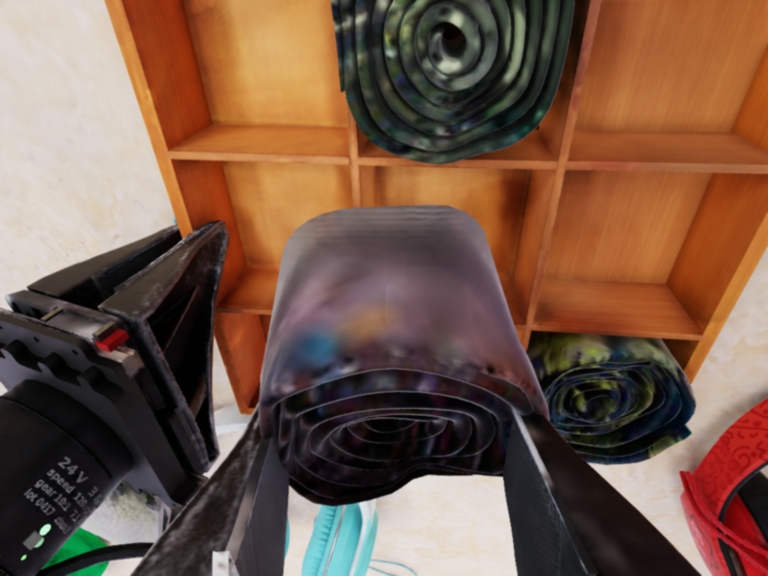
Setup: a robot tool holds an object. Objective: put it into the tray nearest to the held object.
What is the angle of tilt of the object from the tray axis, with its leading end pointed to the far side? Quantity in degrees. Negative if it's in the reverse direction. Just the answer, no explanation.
-11
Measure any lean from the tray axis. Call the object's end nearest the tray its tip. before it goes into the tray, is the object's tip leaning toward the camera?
yes
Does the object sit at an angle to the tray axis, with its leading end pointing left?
Yes
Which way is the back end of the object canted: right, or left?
It's canted right.
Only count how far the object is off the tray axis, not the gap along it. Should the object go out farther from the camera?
No
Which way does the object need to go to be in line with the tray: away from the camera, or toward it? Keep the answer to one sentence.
It needs to go toward the camera.
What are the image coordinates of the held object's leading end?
(386, 286)
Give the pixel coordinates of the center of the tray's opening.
(449, 252)
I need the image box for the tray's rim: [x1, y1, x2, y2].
[358, 165, 558, 325]
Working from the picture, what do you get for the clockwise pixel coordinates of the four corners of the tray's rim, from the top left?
(358, 165), (558, 168), (525, 325), (367, 316)
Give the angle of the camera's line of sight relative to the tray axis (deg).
30°
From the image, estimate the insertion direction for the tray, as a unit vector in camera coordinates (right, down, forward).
[0.12, -0.57, 0.81]
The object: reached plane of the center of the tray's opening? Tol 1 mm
No
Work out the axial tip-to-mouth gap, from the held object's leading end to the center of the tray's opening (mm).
30.5 mm
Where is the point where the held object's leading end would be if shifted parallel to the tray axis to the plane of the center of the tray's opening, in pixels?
(393, 249)
